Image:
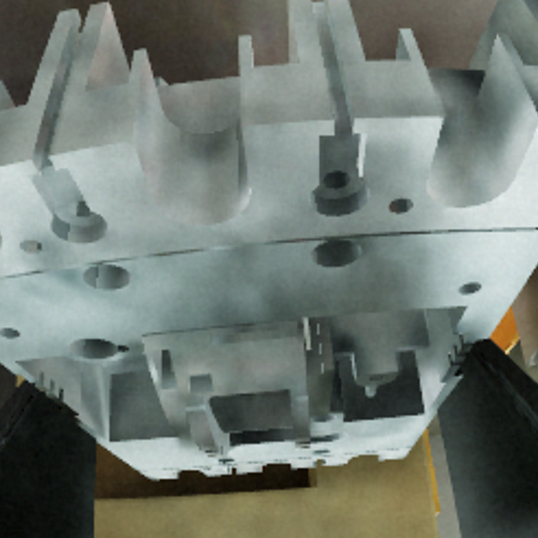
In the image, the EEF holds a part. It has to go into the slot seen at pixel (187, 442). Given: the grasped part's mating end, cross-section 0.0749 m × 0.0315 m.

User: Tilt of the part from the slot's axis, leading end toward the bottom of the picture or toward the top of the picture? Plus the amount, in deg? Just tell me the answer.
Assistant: 1° down
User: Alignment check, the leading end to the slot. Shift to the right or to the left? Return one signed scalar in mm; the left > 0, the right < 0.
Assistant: 25.4
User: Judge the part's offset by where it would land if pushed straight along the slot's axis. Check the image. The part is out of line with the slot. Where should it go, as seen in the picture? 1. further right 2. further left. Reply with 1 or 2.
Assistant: 2
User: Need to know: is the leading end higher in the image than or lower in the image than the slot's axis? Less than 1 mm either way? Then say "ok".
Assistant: higher
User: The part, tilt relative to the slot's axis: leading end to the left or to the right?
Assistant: right
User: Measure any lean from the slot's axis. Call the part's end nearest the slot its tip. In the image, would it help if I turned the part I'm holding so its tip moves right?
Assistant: No
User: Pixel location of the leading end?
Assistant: (272, 419)
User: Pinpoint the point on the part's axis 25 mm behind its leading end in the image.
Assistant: (266, 392)
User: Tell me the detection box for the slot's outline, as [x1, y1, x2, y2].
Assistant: [67, 384, 317, 500]
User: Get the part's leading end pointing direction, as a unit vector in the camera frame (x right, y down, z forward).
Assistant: [0.00, 0.35, 0.94]
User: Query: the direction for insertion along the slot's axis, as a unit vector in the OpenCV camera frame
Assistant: [-0.12, 0.33, 0.94]
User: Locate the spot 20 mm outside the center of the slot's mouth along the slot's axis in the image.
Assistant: (181, 425)
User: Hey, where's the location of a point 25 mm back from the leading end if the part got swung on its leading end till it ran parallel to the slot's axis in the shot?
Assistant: (278, 393)
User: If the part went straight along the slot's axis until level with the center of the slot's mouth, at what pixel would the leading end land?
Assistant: (271, 424)
